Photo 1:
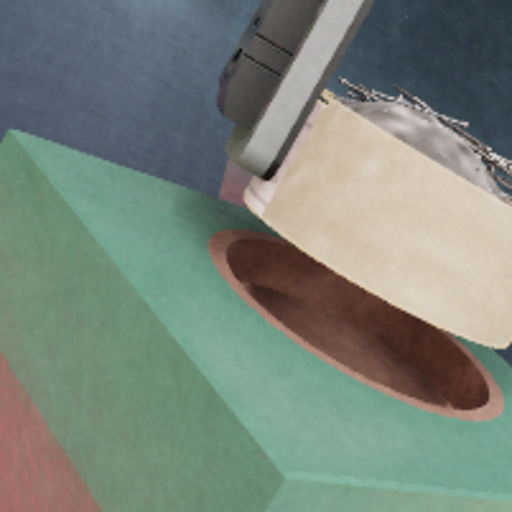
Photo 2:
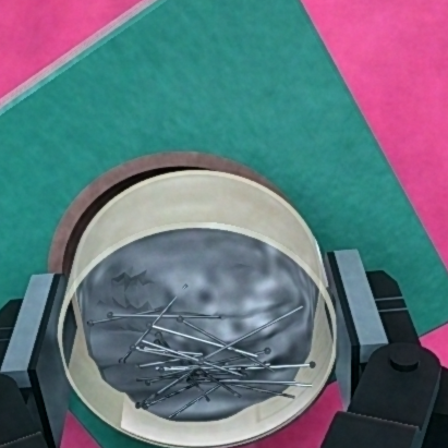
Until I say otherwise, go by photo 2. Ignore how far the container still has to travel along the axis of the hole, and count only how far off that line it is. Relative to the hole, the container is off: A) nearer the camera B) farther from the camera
A
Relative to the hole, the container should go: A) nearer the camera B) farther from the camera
B
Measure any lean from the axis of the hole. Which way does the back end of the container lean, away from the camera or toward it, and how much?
Away from the camera, 6 degrees.
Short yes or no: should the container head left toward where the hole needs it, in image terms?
Yes
